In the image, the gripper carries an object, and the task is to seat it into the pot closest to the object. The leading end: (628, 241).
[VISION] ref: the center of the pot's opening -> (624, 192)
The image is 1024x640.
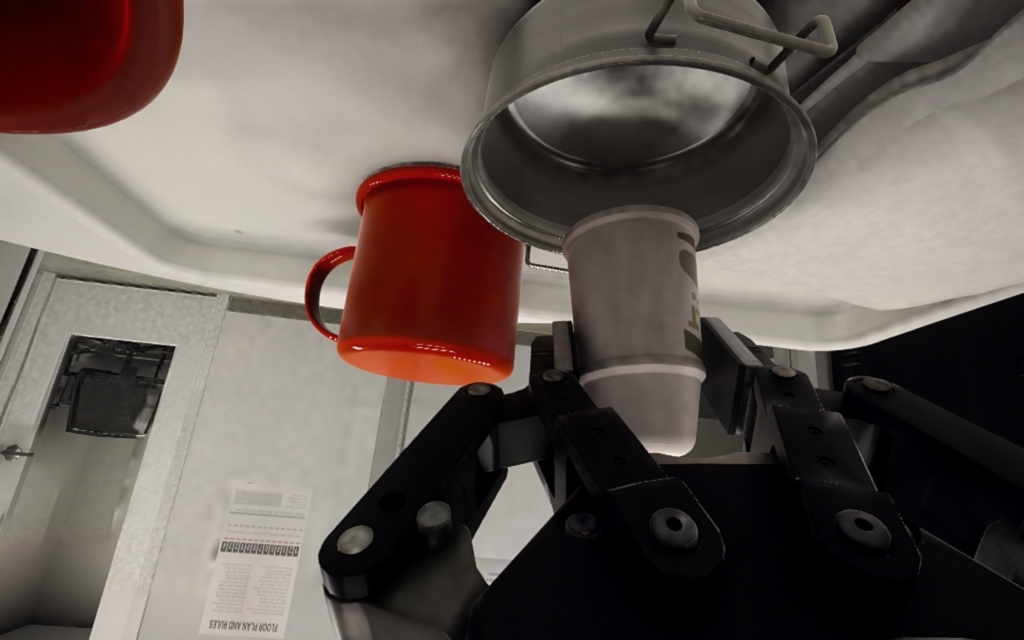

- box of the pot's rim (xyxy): [465, 67, 809, 259]
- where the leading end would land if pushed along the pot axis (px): (628, 232)

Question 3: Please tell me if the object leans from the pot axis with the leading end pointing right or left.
left
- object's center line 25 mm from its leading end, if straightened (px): (626, 309)

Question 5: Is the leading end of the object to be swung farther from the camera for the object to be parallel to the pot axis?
no
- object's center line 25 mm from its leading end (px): (633, 308)

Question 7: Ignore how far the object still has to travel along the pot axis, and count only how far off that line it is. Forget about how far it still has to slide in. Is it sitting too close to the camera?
No
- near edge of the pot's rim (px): (626, 67)
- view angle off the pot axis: 58 deg
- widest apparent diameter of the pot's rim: 344 px
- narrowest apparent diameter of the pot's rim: 191 px
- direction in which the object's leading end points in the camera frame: [0.01, -0.94, 0.34]
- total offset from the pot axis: 0.0255 m
